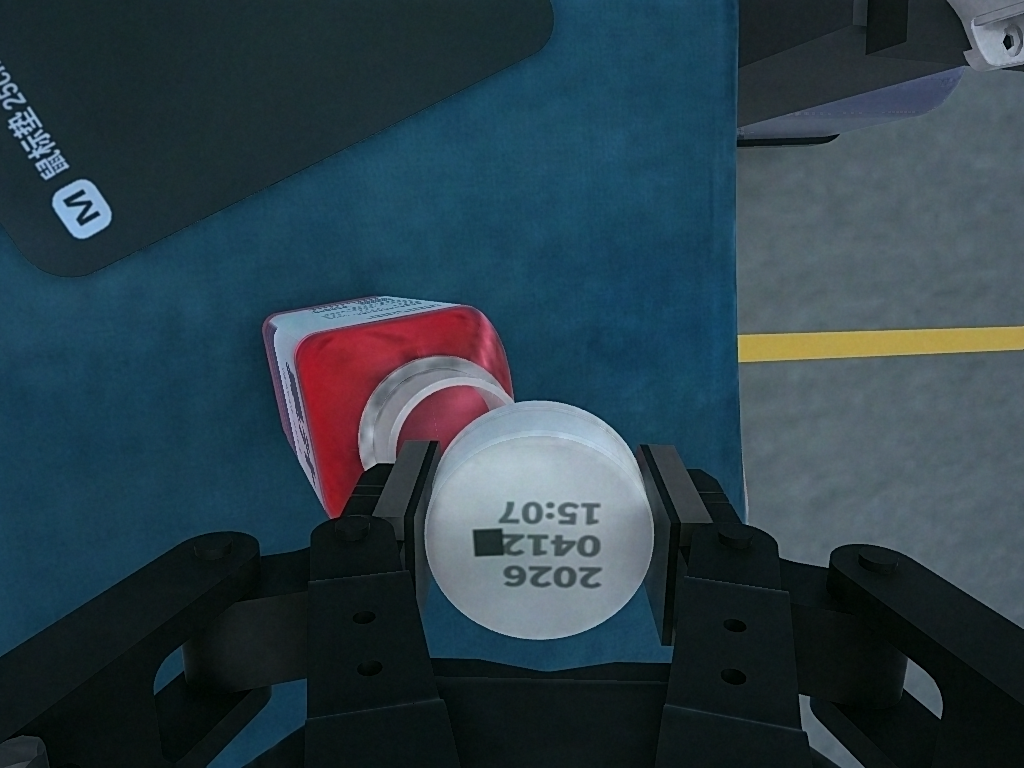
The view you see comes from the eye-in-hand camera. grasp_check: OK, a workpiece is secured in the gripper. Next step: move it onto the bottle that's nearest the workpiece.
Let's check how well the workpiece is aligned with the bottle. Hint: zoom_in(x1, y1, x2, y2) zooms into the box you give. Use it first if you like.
zoom_in(240, 290, 690, 740)
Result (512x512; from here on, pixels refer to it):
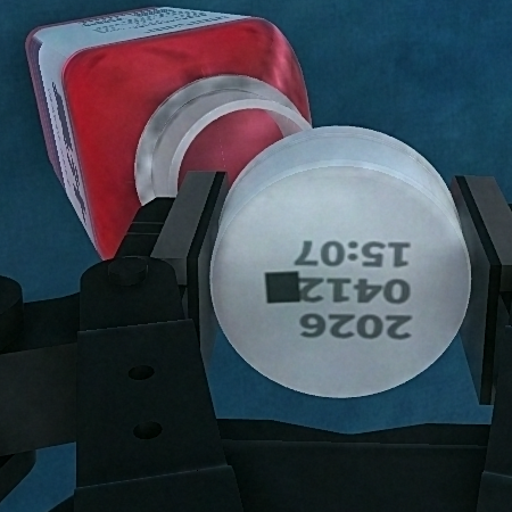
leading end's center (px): (338, 239)
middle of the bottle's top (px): (250, 182)
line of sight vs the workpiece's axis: 25°

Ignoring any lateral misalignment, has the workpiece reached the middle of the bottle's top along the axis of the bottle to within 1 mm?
no
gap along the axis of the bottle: 35.5 mm
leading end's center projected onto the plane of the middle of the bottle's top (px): (270, 194)

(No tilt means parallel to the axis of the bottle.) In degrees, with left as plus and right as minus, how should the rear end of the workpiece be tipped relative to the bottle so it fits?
-22°

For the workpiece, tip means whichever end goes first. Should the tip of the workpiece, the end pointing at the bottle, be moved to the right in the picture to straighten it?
No

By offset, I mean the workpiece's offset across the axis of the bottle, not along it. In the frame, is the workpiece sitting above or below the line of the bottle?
Below

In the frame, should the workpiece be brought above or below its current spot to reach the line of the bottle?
Above

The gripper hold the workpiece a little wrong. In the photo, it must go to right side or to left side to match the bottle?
Left side

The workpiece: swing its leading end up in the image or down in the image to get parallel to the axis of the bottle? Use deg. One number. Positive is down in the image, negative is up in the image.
9

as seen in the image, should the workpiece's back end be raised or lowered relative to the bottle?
it should be raised.
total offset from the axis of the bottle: 5.1 mm
